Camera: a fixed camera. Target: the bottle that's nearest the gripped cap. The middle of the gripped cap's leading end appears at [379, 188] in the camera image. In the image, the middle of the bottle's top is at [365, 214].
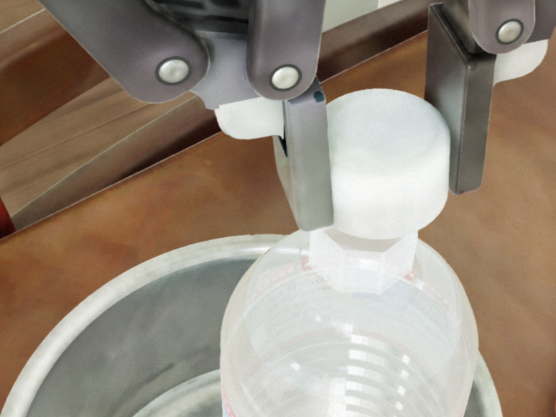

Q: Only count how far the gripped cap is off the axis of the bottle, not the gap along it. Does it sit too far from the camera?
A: Yes.

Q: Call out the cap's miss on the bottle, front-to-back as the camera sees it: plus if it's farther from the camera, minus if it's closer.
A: +3.9 mm

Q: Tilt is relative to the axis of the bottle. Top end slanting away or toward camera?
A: away

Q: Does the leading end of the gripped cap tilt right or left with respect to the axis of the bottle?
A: right

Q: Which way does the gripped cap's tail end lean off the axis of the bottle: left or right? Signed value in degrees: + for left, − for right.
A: 5

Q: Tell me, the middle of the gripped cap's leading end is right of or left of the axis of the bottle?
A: right

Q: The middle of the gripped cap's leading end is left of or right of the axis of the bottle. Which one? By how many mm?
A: right, 2.3 mm

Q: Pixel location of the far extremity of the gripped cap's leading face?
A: [384, 141]

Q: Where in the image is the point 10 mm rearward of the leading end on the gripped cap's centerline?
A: [379, 154]

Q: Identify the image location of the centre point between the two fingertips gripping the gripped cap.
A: [376, 184]

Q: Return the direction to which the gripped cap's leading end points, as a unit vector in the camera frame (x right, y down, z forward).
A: [-0.05, 0.76, 0.65]

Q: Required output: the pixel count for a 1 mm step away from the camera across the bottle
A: 3.5

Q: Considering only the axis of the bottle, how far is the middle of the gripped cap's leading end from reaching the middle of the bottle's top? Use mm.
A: 4.6 mm

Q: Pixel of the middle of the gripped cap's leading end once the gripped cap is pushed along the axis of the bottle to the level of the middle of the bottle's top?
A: [377, 202]

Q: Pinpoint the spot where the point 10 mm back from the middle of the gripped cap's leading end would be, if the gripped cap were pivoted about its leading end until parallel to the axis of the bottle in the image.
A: [383, 156]

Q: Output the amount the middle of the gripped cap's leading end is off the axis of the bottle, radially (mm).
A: 4.5 mm
